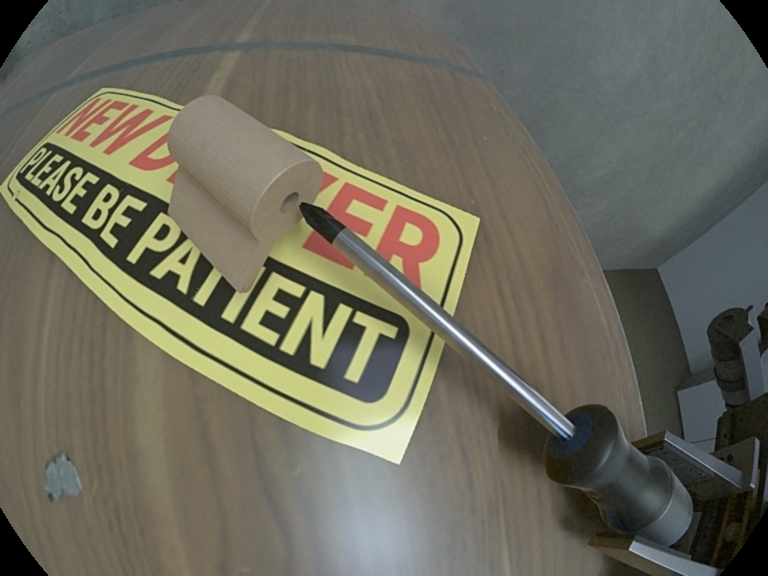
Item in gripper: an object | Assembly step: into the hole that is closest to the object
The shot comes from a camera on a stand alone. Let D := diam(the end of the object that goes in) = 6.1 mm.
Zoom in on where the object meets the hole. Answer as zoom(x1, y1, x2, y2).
zoom(260, 140, 380, 260)
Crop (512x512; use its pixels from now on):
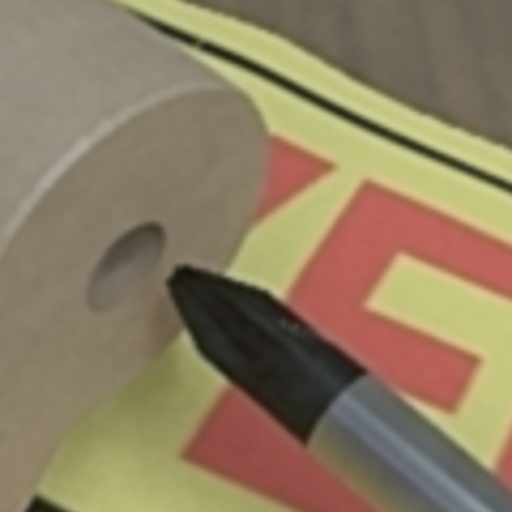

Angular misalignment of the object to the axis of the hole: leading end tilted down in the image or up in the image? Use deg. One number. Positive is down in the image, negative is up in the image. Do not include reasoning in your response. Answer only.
-1

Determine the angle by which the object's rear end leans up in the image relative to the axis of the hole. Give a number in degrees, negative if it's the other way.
-1

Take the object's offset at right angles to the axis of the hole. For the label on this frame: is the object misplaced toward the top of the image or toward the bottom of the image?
Top

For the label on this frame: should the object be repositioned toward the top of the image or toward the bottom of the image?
Bottom

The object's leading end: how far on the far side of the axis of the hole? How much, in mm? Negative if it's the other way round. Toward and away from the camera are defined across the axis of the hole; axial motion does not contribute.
0.8
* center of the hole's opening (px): x=126, y=268
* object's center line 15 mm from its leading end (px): x=353, y=423
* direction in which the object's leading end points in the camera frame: [-0.76, -0.65, 0.03]
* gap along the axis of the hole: 2.5 mm
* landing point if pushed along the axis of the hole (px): x=147, y=251
